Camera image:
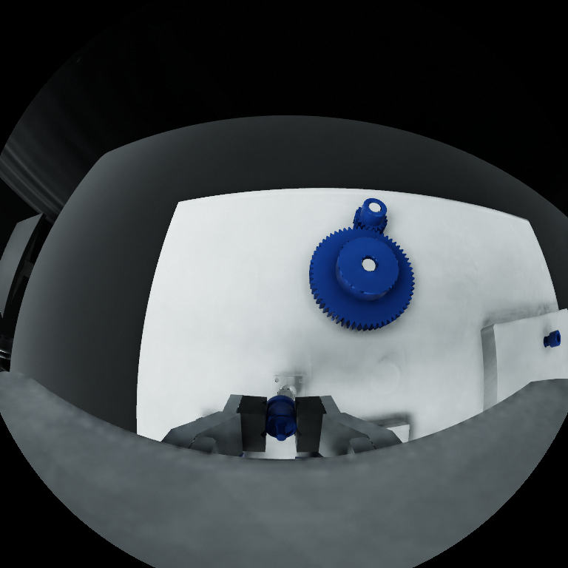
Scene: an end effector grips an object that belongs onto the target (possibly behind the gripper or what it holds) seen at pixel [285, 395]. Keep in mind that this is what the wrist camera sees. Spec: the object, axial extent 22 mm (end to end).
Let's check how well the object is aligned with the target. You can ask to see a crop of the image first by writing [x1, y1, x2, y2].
[220, 350, 320, 450]
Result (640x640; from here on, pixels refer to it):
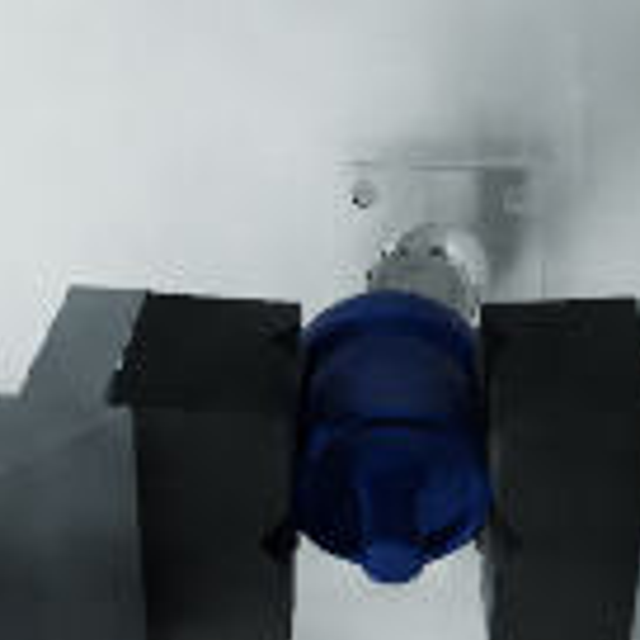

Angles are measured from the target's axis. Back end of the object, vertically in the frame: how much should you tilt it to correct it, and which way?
20.0°, up

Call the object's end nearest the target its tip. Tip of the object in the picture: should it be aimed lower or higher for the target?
lower

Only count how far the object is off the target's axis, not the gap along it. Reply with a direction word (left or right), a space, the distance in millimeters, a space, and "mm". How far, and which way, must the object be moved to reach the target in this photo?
right 1.7 mm

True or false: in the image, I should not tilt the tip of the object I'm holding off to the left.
True

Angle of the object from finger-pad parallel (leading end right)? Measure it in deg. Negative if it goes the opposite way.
0.0

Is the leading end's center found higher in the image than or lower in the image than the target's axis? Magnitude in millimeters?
lower, 4.9 mm

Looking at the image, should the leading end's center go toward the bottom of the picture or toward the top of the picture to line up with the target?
up

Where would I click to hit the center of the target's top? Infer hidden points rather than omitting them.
(420, 295)

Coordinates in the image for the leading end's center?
(388, 372)

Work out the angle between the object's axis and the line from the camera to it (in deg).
31.2 degrees

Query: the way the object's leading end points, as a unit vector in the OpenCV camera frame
[-0.02, 0.03, 1.00]

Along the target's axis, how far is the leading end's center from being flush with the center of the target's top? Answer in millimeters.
Hard to tell from nearly end-on: roughly 0 to 7 mm. A look from the side would help.

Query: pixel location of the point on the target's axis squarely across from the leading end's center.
(413, 304)

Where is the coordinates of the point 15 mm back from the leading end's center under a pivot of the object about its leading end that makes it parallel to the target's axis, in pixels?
(357, 420)

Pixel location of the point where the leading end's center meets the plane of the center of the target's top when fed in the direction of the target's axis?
(396, 359)
